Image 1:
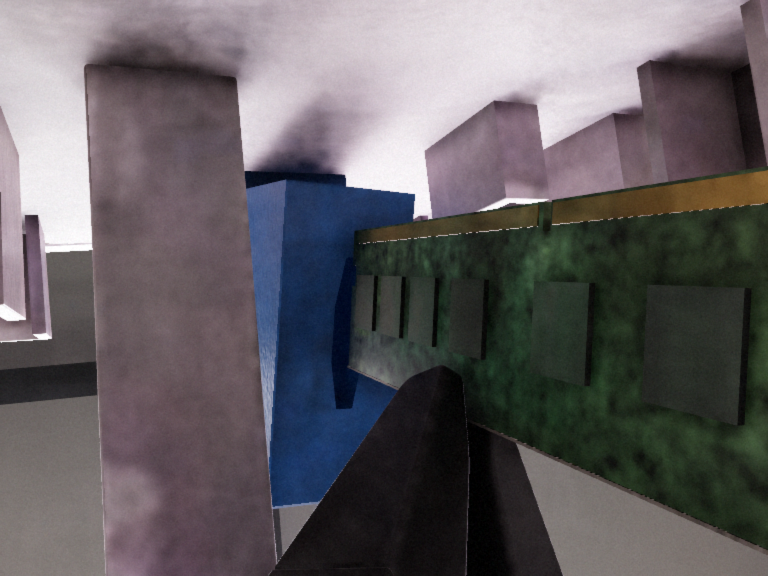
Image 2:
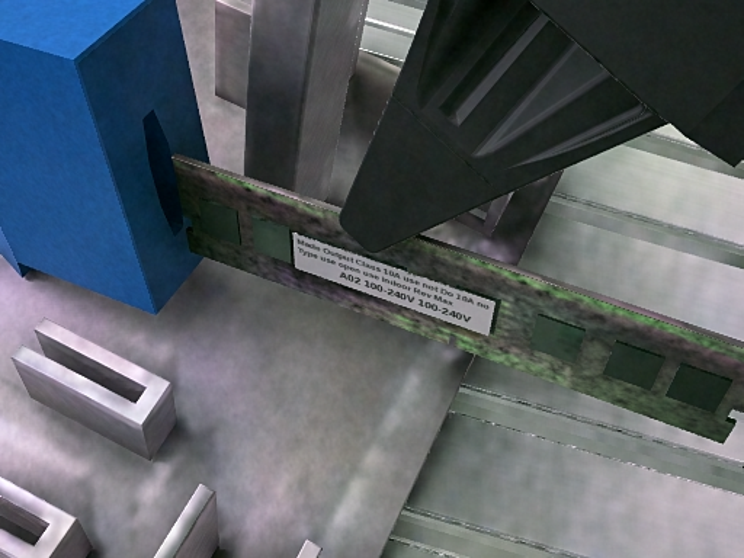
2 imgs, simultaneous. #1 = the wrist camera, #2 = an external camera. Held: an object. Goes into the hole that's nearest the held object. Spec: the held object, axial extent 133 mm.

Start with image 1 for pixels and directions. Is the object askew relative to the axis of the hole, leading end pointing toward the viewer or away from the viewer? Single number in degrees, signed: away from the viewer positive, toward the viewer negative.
3
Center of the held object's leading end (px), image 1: (353, 299)
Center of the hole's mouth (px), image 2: (164, 176)
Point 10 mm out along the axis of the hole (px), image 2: (200, 187)
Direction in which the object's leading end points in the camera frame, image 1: [-0.39, -0.03, 0.92]

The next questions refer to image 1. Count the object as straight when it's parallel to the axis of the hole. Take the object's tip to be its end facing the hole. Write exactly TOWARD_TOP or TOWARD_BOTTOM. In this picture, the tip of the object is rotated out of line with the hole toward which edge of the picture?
TOWARD_BOTTOM

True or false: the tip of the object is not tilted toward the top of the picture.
True
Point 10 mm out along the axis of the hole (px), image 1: (365, 341)
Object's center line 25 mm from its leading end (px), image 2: (275, 237)
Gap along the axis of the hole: 3 mm
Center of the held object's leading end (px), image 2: (182, 204)
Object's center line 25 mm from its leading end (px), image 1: (398, 305)
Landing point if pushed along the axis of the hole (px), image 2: (173, 201)
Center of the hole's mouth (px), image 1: (348, 333)
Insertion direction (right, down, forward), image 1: [-0.42, -0.09, 0.90]

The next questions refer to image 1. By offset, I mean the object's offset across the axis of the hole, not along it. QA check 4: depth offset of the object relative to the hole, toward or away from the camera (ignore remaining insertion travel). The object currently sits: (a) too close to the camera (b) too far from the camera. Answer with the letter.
a

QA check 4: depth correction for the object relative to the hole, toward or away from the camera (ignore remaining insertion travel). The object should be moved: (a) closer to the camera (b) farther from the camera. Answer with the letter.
b
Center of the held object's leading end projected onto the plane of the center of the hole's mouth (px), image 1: (349, 298)
